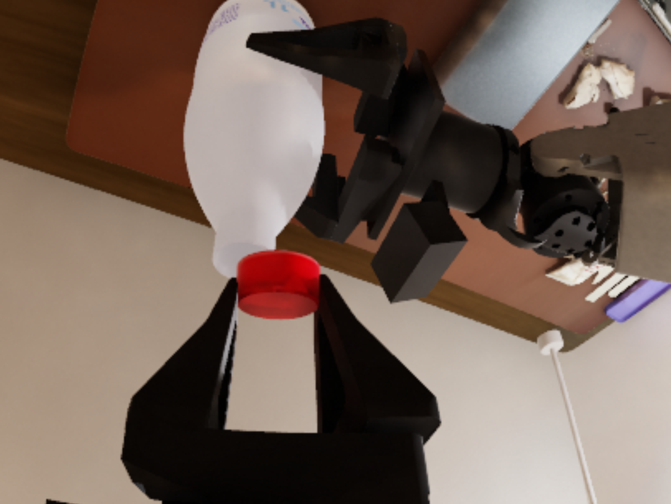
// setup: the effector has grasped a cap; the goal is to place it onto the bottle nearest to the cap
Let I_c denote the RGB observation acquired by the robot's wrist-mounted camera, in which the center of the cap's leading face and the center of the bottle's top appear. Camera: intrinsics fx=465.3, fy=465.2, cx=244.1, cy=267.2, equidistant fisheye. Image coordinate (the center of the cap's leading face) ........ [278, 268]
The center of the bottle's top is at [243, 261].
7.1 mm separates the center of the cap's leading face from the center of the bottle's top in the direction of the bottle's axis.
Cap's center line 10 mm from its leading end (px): [277, 293]
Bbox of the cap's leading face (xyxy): [236, 249, 319, 284]
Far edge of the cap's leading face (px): [276, 284]
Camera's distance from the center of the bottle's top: 18.3 cm
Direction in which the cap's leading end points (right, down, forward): [0.05, -0.91, 0.42]
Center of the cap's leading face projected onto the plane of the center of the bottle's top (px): [278, 254]
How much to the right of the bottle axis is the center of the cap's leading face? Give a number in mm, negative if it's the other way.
14
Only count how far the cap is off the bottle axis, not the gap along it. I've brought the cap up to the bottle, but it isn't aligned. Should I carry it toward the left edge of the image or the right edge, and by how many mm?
The left edge, 14 mm
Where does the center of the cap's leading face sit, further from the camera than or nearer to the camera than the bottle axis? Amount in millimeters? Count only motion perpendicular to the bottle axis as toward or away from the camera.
6 mm nearer
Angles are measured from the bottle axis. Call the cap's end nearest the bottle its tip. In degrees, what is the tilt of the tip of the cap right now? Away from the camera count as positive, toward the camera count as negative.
-15°
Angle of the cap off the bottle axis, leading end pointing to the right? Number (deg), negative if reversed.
0
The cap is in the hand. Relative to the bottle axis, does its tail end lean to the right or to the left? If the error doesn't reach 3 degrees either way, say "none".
none
